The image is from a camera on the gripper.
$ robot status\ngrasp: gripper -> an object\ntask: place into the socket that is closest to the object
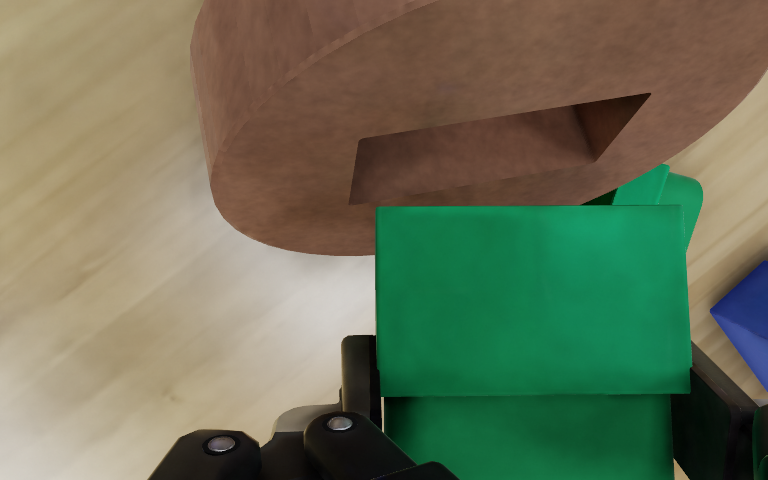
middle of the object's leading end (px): (515, 216)
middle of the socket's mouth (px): (491, 152)
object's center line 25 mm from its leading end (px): (519, 329)
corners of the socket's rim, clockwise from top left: (358, 138), (653, 92), (594, 162), (348, 206)
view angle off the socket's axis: 66.9 degrees
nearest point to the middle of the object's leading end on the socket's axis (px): (512, 217)
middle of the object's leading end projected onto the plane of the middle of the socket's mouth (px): (494, 151)
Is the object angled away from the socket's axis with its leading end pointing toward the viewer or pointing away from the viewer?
toward
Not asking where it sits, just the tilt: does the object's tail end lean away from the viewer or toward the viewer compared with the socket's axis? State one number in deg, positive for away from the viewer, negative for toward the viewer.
9.3
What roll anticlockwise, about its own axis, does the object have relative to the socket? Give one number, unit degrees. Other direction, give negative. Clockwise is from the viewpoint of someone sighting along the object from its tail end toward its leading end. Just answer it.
6.9
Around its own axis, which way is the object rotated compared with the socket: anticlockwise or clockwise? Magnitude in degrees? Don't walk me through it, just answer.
6.9 degrees anticlockwise
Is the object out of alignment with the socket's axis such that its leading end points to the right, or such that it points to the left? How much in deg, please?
15.5 degrees right
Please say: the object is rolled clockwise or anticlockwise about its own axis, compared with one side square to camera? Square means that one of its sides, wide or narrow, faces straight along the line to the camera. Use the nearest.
clockwise
